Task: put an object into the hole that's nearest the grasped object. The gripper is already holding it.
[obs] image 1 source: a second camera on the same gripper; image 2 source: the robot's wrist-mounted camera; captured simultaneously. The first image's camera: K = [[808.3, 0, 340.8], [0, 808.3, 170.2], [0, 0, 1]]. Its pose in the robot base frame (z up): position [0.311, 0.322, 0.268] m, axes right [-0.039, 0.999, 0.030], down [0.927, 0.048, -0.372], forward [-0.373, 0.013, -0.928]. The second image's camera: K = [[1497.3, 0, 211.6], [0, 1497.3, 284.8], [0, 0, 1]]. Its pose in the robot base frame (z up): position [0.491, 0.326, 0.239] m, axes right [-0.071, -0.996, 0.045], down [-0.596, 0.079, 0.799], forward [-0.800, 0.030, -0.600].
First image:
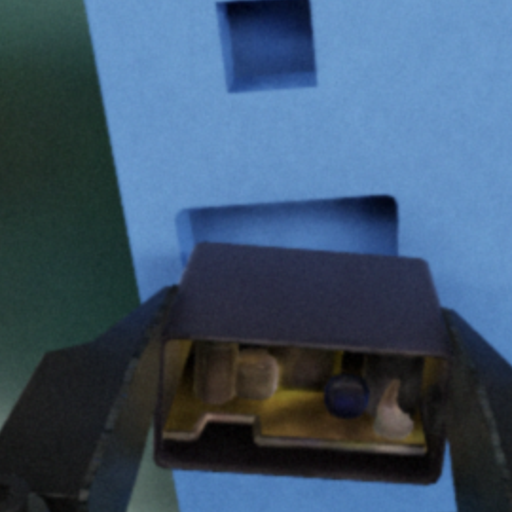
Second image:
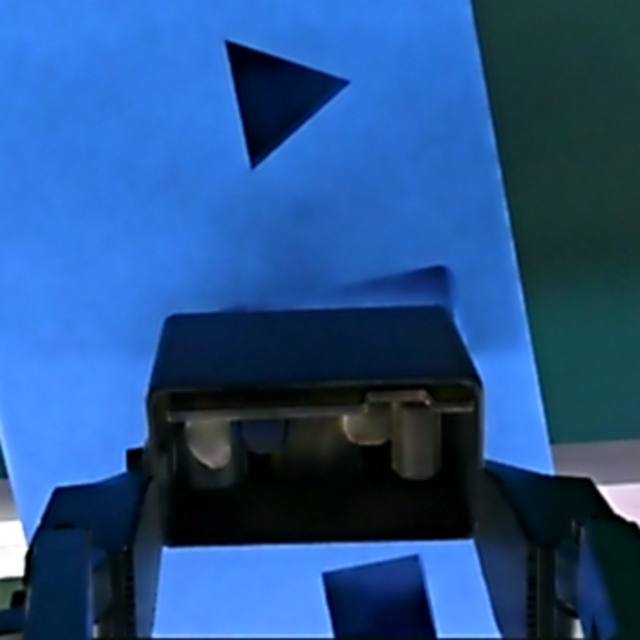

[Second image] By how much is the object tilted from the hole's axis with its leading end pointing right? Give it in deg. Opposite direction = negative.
1

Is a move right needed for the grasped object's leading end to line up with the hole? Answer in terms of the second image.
yes

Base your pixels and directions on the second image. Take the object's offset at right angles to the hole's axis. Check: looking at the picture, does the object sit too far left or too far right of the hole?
Too far left

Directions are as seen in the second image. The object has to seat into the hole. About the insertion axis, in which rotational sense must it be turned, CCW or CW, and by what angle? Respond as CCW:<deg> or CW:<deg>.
CCW:10

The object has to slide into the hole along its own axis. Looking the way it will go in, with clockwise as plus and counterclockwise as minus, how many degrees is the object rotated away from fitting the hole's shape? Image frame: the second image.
+10°

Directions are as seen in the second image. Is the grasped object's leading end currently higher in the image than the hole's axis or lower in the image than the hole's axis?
higher

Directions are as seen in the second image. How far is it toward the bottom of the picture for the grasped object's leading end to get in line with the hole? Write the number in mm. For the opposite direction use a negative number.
1.3

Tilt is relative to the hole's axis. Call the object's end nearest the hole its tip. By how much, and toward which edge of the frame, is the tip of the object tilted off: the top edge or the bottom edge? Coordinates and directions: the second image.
4° toward the top edge

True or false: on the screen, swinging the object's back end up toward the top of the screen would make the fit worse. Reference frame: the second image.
False

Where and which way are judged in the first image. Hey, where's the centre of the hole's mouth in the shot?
(290, 256)

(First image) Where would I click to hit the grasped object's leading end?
(307, 303)

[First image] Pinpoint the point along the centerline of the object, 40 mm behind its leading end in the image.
(302, 413)

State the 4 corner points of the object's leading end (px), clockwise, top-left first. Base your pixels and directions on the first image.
(192, 237), (430, 255), (416, 366), (188, 350)

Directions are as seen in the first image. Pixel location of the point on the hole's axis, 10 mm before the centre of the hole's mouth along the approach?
(287, 276)

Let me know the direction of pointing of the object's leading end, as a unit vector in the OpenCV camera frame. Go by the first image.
[-0.02, -0.29, 0.96]

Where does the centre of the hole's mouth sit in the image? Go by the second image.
(329, 362)

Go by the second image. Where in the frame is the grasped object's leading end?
(308, 380)

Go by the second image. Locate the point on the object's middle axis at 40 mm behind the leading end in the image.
(316, 464)

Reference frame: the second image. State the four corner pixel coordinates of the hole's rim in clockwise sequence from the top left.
(178, 318), (452, 262), (479, 406), (210, 460)

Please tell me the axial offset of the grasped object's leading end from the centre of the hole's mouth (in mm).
18.4 mm

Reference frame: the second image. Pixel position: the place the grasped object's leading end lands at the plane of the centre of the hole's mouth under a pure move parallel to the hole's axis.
(303, 355)

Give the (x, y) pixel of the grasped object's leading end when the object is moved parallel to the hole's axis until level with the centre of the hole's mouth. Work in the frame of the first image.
(311, 264)
